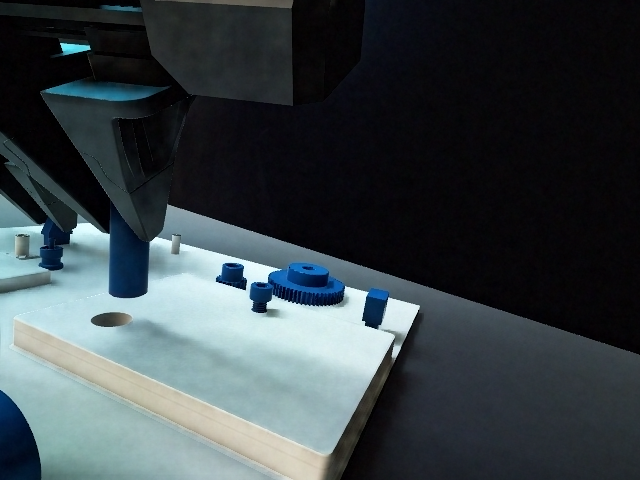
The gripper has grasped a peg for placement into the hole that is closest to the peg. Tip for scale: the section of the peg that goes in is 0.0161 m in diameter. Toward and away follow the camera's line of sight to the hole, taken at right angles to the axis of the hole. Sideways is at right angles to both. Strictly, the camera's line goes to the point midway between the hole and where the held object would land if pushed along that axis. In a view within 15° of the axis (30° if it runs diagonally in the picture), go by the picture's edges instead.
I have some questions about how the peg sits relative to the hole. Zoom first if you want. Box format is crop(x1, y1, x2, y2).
crop(50, 210, 210, 370)
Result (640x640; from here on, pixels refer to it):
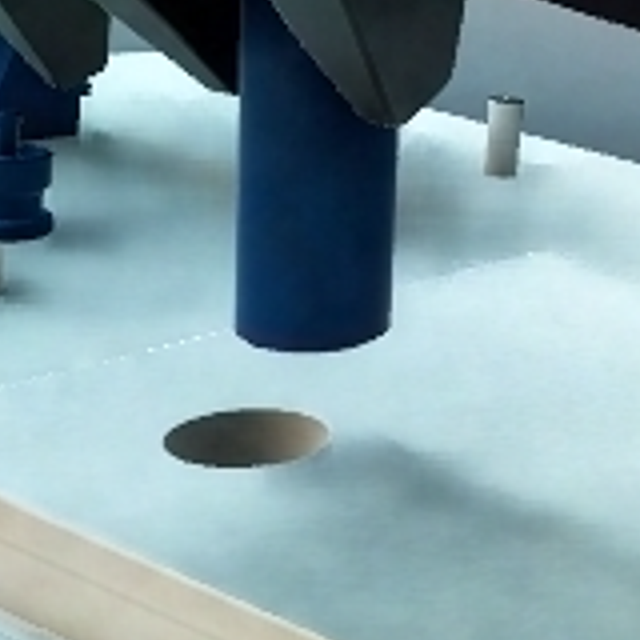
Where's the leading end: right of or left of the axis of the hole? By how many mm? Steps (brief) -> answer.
Leading end at (313, 329), hole at (249, 436)
Gap along the axis ≈ 13.8 mm
Pushed straight in, it lands at (306, 441)
Its miss has a component of 57.7 px right
Scale that way ≈ 9.78 px/mm
Offset = 57.7 / 9.78 = 5.9 mm
Answer: 5.9 mm right
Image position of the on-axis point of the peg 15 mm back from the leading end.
(318, 204)
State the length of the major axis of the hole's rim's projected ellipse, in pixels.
167
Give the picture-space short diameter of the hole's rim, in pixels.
58
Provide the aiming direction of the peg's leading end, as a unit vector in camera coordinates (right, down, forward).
[-0.14, 0.97, 0.20]
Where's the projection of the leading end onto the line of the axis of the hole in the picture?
(255, 322)
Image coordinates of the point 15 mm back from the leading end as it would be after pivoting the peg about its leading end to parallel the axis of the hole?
(322, 203)
